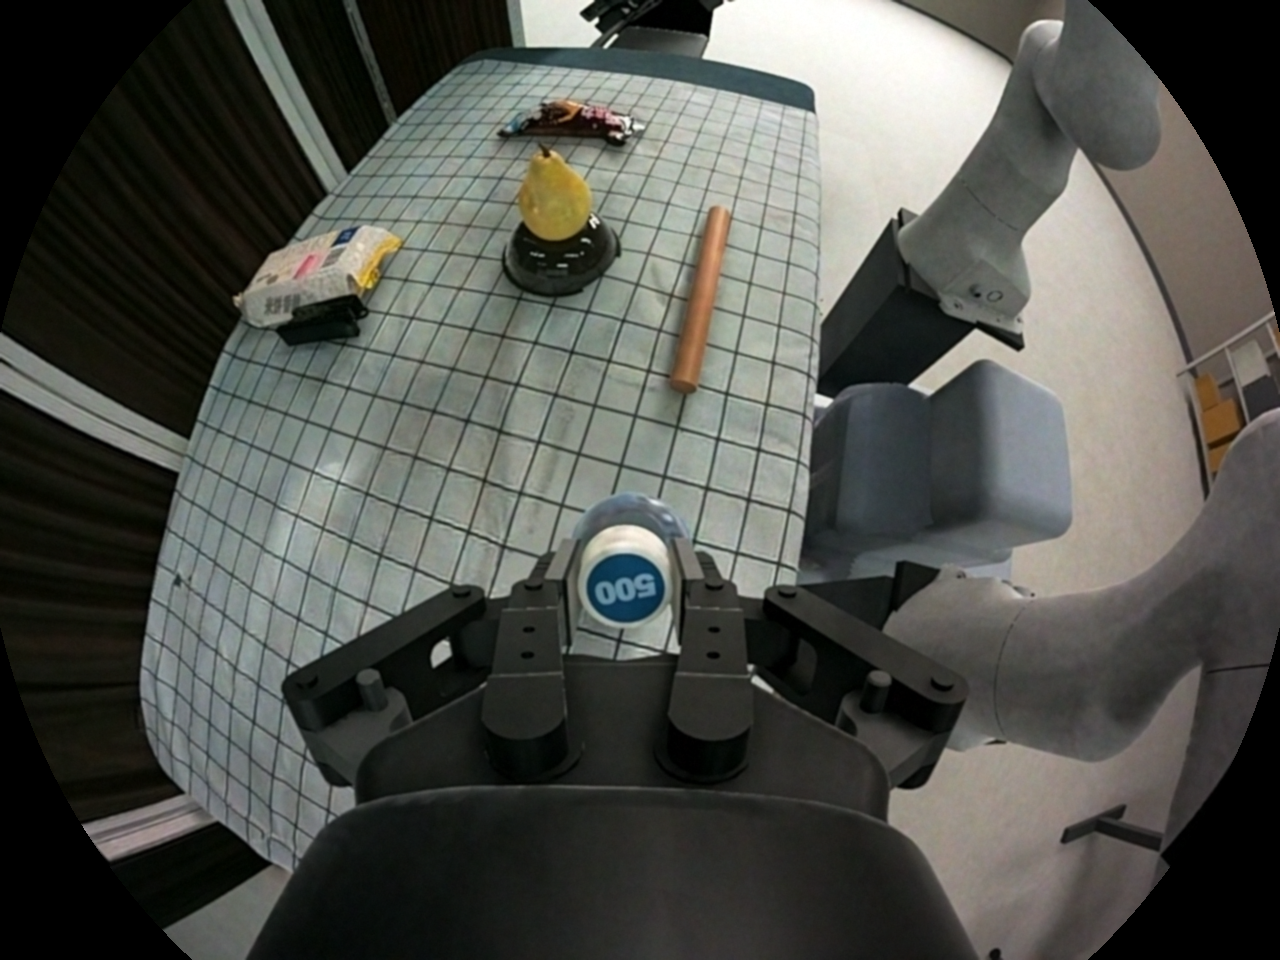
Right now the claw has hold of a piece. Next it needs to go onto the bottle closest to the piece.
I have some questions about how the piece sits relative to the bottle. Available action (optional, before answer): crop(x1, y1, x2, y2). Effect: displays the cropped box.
crop(500, 440, 730, 670)
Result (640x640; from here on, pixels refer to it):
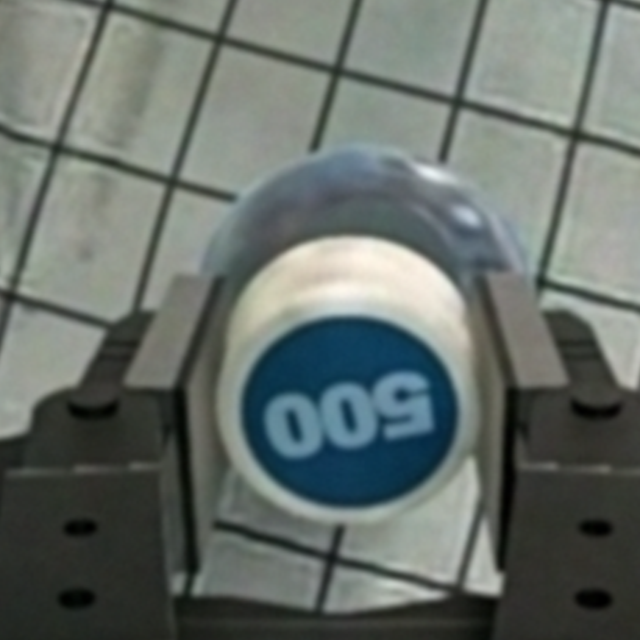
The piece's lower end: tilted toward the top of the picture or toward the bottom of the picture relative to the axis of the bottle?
Up
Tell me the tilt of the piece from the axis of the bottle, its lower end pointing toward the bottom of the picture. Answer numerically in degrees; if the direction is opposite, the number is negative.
-27
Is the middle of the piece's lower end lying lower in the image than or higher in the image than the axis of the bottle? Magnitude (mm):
10.9 mm lower
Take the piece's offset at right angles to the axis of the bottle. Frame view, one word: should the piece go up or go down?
up
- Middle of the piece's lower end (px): (350, 355)
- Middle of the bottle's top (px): (370, 285)
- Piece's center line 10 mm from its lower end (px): (350, 389)
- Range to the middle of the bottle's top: 17.8 cm
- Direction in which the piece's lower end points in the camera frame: [-0.02, -0.22, 0.98]
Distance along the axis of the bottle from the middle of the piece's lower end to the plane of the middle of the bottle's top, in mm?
Hard to tell when looking along the axis: roughly 7 to 25 mm. A side view would settle it.
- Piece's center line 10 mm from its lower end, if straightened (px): (351, 349)
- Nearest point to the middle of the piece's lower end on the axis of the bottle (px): (373, 269)
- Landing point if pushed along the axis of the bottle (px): (349, 362)
